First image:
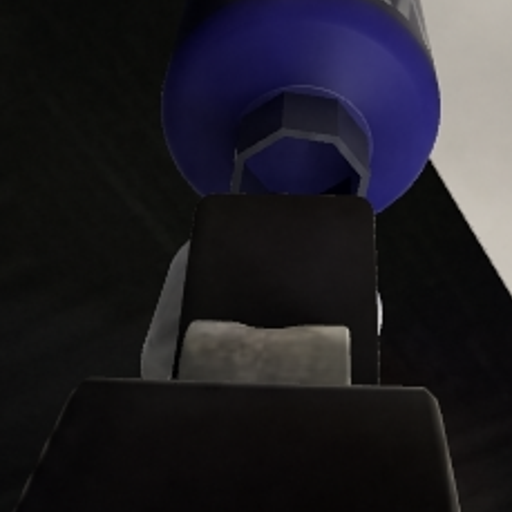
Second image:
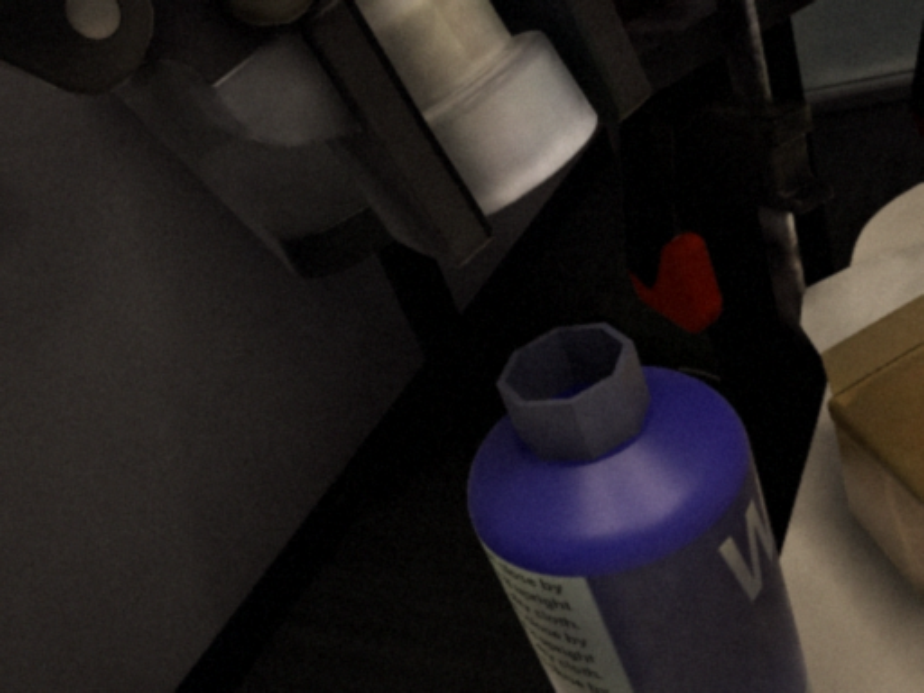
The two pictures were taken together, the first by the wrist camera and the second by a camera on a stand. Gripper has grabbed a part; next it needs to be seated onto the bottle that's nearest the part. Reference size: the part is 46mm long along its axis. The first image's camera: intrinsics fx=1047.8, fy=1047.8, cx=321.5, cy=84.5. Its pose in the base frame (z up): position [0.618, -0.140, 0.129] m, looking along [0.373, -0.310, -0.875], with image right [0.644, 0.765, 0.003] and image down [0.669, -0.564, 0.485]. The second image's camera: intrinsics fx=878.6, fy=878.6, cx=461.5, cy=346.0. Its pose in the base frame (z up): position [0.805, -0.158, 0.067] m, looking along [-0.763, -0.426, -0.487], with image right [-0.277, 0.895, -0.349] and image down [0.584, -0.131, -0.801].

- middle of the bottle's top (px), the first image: (299, 188)
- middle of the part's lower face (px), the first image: (274, 297)
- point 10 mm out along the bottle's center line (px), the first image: (298, 225)
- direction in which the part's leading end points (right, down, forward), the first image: [0.18, -0.61, 0.77]
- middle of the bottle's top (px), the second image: (563, 362)
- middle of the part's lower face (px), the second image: (514, 170)
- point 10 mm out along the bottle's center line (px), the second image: (545, 313)
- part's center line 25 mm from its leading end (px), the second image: (420, 25)
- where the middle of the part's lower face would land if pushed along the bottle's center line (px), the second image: (576, 342)
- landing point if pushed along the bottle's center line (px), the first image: (282, 163)
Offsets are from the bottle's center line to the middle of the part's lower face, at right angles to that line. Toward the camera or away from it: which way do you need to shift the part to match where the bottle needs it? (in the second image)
Toward
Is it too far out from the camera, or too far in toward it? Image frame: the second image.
Too far out from the camera, 5 mm.
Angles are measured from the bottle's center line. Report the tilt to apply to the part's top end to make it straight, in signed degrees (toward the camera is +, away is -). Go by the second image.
+4.8°
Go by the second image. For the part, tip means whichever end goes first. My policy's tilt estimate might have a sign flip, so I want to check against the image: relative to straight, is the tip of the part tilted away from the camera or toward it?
The tip is tilted toward the camera.
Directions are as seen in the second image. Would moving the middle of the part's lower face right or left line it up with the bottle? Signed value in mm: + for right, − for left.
-3
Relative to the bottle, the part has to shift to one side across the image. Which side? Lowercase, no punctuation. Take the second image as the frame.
left
